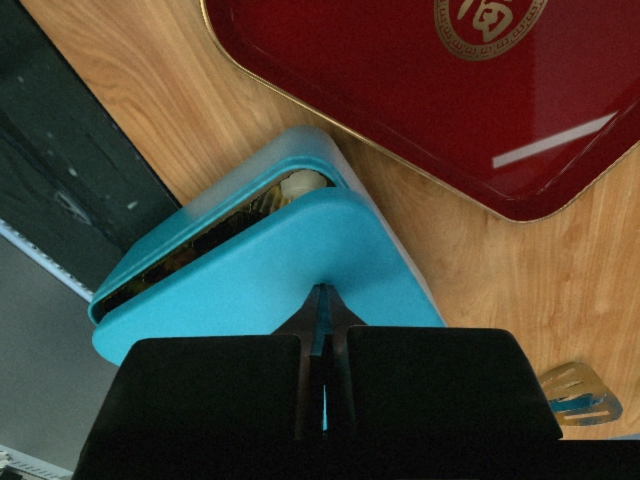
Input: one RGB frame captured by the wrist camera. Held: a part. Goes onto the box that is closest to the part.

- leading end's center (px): (297, 348)
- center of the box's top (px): (281, 333)
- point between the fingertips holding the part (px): (322, 282)
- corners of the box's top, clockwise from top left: (73, 313), (313, 145), (458, 350), (266, 420)
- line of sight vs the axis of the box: 53 deg
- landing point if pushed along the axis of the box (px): (298, 341)

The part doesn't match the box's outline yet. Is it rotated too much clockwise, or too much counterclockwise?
It's rotated too much clockwise.

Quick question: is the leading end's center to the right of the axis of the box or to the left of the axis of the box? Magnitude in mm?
12 mm right

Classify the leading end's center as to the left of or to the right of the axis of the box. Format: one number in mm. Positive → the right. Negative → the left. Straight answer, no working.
12

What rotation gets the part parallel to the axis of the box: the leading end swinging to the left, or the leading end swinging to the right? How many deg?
0 deg

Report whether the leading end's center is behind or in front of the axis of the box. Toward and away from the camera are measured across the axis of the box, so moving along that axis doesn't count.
behind

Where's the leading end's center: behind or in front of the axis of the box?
behind

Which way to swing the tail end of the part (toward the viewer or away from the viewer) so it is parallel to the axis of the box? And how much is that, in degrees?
0 deg
